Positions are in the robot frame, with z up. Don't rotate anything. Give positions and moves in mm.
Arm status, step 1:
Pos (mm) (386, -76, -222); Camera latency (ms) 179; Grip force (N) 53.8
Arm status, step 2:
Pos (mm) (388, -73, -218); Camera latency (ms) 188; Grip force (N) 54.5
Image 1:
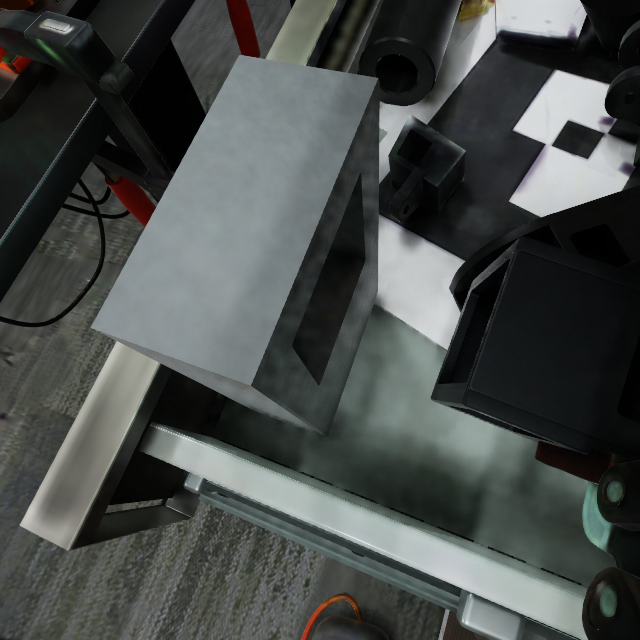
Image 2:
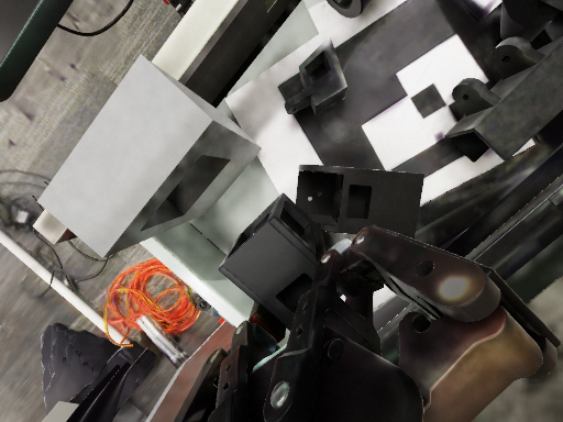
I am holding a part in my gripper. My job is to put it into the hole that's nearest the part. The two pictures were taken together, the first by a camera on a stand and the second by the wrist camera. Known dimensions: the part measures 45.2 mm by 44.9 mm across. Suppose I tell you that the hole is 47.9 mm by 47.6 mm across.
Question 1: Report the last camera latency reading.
188 ms
